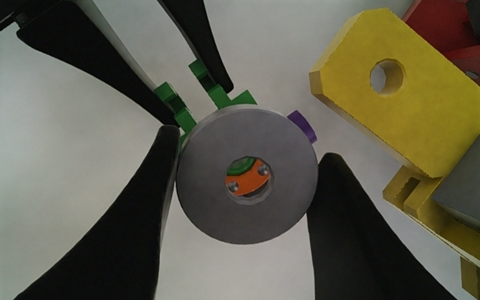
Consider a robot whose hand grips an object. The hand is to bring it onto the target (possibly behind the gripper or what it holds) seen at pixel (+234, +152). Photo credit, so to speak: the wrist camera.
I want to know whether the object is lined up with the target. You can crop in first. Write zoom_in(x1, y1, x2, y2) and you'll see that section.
zoom_in(140, 60, 330, 250)
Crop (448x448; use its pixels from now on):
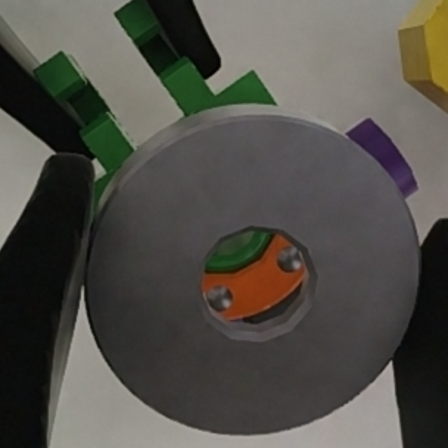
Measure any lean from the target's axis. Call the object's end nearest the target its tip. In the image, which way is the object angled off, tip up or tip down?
Tip up
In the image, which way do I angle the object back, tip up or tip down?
Tip down
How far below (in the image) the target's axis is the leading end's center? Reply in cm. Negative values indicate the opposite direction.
0.17
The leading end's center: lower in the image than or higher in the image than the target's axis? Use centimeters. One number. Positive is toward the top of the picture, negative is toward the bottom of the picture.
-0.17
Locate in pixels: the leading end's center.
(246, 260)
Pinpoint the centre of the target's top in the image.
(221, 218)
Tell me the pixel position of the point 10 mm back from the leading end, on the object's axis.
(256, 283)
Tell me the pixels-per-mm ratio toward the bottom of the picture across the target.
5.3
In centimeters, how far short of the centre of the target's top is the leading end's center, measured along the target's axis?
Hard to tell when looking along the axis: probably 2.70 to 4.40 cm. A side view would help.
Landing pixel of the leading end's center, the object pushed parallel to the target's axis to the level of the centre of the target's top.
(228, 227)
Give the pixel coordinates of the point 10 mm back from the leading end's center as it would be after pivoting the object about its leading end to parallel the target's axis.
(254, 273)
